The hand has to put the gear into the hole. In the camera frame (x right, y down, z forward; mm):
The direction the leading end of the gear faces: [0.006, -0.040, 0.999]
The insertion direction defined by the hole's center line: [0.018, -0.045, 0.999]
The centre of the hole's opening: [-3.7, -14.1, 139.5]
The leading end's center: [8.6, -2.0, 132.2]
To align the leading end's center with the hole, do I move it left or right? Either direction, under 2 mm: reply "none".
Left
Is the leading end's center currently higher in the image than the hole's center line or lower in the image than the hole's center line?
Lower
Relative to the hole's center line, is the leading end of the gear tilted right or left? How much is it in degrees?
Left, 1°
